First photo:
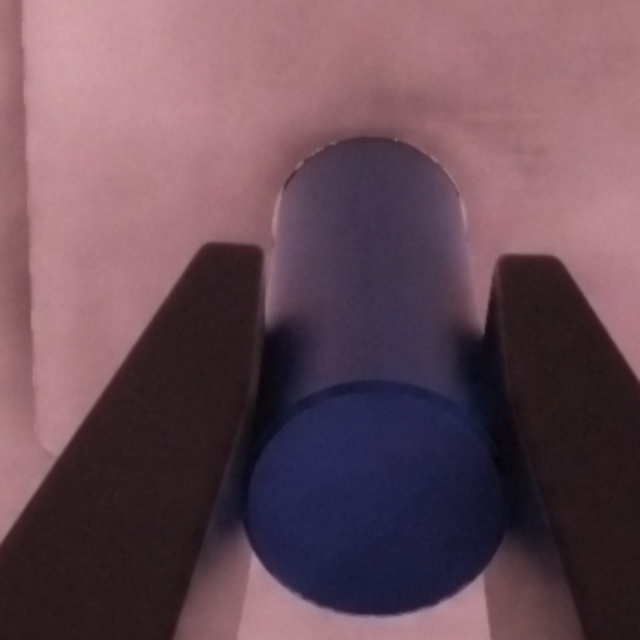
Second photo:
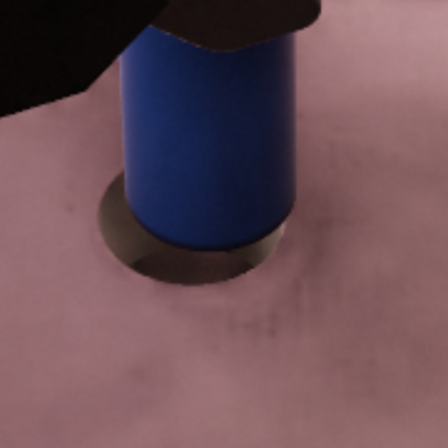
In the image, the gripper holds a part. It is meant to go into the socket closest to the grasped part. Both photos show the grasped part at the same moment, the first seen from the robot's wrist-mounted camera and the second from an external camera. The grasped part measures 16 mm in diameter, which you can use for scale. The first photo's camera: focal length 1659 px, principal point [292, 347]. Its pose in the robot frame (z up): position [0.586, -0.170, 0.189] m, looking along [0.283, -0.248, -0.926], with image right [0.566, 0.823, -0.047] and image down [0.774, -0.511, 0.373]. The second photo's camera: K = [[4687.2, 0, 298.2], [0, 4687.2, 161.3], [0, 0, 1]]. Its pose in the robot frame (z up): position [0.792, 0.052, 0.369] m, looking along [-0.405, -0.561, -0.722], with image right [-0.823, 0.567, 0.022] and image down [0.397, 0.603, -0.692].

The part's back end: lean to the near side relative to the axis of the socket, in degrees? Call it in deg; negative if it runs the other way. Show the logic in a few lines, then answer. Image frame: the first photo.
If it were straight, the part would be seen about 18° from end-on
It's seen about 19° from end-on
Its back end leans 19 - 18 = 1° to the far side, so its leading end points to the near side
So: -1
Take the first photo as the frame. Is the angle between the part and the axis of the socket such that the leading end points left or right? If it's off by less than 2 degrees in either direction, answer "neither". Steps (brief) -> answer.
Leading end at [369, 224]
50 mm back along its center line: [374, 506]
If it were straight, that would be at [366, 484]
The difference has a component of 8.3 px right
At about 17.07 px/mm, that's 8.3 / 17.07 = 0.5 mm
Its back end leans asin(0.5 / 50) = 1° that way, so its leading end points left
So: neither
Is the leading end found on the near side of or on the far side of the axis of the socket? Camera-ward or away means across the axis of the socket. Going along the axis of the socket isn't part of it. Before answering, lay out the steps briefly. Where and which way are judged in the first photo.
The first photo: leading end at [369, 224], socket at [369, 232]
The second photo: leading end at [211, 192], socket at [191, 215]
Let g be the gap along the axis, d the offset away from the first photo's camera, and s the offset to the right in the first photo
s ≈ 0.0 mm
In the first photo it looks -0.7 mm out along the axis: 0.31 g + 0.95 d = -0.7
In the second photo it looks 2.2 mm out along the axis: 0.68 g - 0.73 s = 2.2
Solving: g = 3.2 mm, d = -1.8 mm
So: near side
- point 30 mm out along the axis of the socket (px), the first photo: [367, 361]
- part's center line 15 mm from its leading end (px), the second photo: [208, 79]
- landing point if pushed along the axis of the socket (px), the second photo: [211, 216]
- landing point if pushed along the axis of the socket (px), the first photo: [370, 213]
